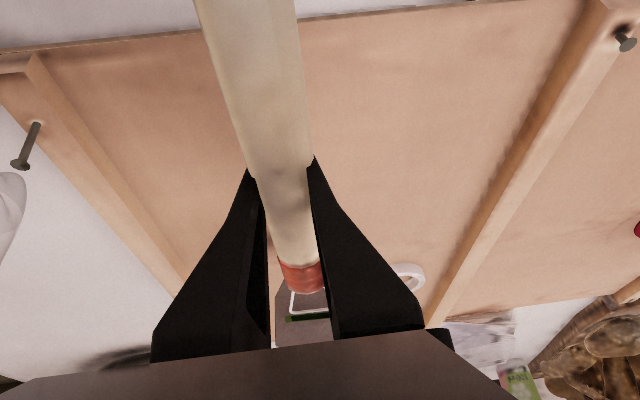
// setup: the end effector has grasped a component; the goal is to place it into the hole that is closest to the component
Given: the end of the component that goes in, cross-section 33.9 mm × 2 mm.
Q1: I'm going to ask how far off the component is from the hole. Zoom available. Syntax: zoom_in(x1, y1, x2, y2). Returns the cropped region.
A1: zoom_in(250, 220, 380, 350)
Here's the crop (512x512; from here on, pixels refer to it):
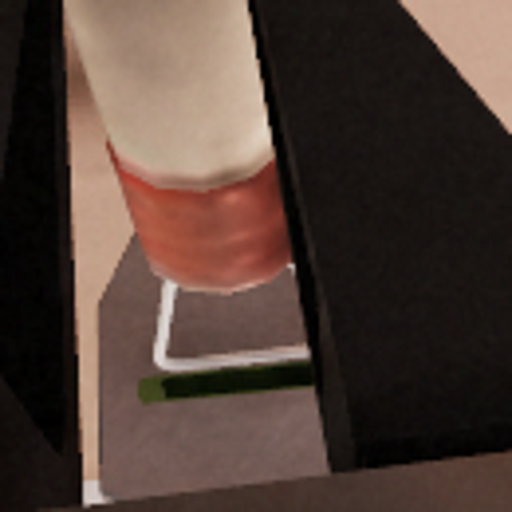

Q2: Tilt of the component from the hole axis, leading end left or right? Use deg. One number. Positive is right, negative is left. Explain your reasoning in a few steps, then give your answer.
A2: Leading end at (254, 359)
50 mm back along its center line: (228, 242)
If it were straight, that would be at (232, 240)
The difference has a component of 3.4 px left
At about 6.78 px/mm, that's 3.4 / 6.78 = 0.5 mm
Its tail end leans asin(0.5 / 50) = 1° that way, so its leading end points right
So: 1

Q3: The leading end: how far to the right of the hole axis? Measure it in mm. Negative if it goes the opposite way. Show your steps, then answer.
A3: Leading end at (254, 359), hole at (260, 379)
Gap along the axis ≈ 8.2 mm
Pushed straight in, it lands at (257, 375)
Its miss has a component of 2.2 px left
Scale that way ≈ 5.64 px/mm
Offset = 2.2 / 5.64 = 0.4 mm
So: -0.4

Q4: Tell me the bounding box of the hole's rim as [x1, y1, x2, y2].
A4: [159, 358, 362, 400]

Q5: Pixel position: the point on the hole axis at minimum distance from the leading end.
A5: (257, 363)
